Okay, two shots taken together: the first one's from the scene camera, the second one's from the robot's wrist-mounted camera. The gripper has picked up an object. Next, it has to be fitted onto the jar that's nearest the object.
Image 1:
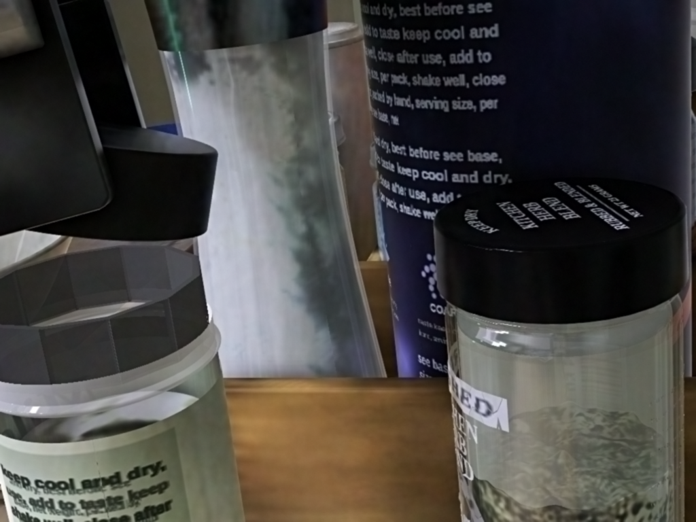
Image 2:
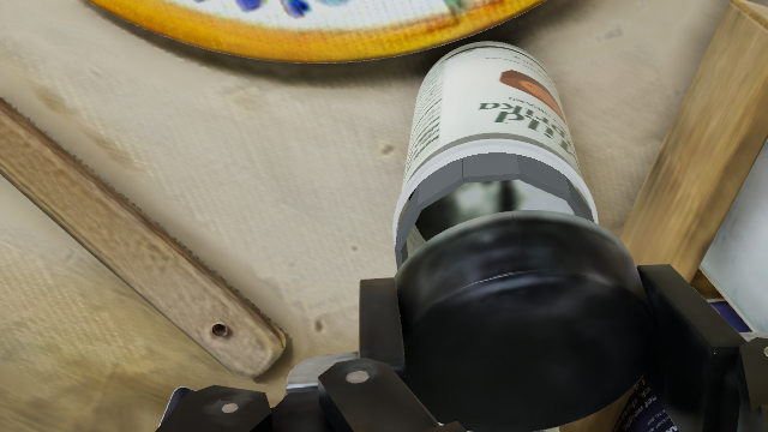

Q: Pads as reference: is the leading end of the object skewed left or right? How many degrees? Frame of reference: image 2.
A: 0°
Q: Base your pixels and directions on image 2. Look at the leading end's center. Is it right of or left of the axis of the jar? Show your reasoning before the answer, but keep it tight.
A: Leading end at x=511, y=300, jar at x=496, y=266
Gap along the axis ≈ 13.8 mm
Pushed straight on, it lands at x=507, y=266
Its miss has a component of 11.1 px right
Scale that way ≈ 4.58 px/mm
Offset = 11.1 / 4.58 = 2.4 mm
Answer: Right
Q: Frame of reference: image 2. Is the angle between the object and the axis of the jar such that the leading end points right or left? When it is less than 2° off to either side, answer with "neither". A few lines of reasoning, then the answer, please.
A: Leading end at x=511, y=300
10 mm back along its center line: x=519, y=339
If it were straight, that would be at x=513, y=328
The difference has a component of 4.8 px right
At about 5.17 px/mm, that's 4.8 / 5.17 = 0.9 mm
Its back end leans asin(0.9 / 10) = 5° that way, so its leading end points left
Answer: Left
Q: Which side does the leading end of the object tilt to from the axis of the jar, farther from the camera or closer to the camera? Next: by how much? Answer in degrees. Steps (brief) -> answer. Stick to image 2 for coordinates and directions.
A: Leading end at x=511, y=300
10 mm back along its center line: x=519, y=339
If it were straight, that would be at x=513, y=328
The difference has a component of 12.5 px farther from the camera
At about 4.24 px/mm, that's 12.5 / 4.24 = 2.9 mm
Its back end leans asin(2.9 / 10) = 17° that way, so its leading end points closer to the camera
Answer: Closer, 17°
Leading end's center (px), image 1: x=72, y=211
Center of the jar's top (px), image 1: x=84, y=282
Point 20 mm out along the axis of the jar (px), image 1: x=64, y=182
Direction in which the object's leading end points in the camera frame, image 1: [-0.17, 0.97, 0.18]
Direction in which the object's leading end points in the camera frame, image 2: [-0.05, -0.68, 0.73]
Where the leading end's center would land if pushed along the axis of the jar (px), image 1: x=86, y=278
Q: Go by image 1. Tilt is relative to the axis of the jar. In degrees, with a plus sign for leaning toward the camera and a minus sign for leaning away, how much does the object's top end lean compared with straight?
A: -3°
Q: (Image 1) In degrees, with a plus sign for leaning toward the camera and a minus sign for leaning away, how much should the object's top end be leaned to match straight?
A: +3°
